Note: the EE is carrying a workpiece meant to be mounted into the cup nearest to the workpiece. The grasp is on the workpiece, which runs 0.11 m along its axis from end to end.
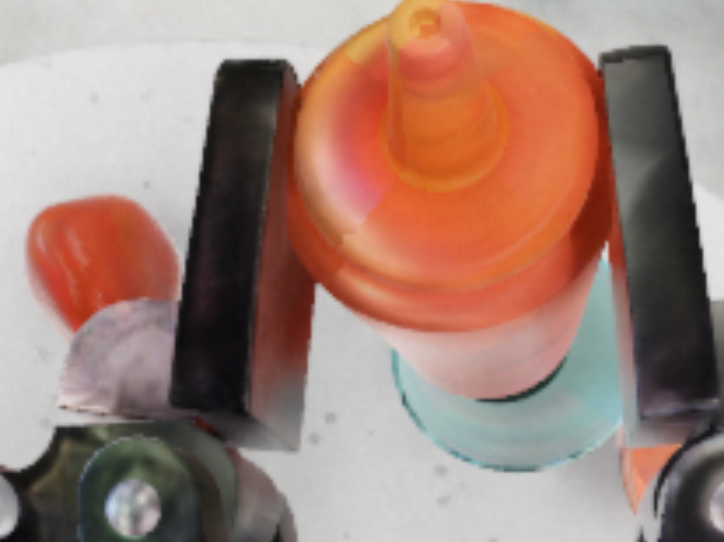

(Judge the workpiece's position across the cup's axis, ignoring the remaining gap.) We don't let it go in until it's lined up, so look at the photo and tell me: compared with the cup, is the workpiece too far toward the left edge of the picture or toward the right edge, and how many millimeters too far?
Toward the left edge, 7 mm
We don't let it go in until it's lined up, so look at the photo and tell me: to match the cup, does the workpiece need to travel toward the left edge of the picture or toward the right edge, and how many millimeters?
Toward the right edge, 7 mm
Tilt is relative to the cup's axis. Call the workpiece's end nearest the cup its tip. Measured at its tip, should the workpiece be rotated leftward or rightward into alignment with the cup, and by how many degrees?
Leftward, 4.0°
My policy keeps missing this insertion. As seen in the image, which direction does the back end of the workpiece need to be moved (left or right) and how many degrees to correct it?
Right, 4.0 degrees
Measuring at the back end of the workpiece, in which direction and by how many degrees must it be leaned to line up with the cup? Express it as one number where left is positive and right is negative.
-4.0°
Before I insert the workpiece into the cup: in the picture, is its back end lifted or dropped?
Lifted
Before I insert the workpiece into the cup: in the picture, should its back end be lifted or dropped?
Dropped
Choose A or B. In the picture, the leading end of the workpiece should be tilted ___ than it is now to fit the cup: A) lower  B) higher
B
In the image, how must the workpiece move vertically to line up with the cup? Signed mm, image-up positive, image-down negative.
-9 mm
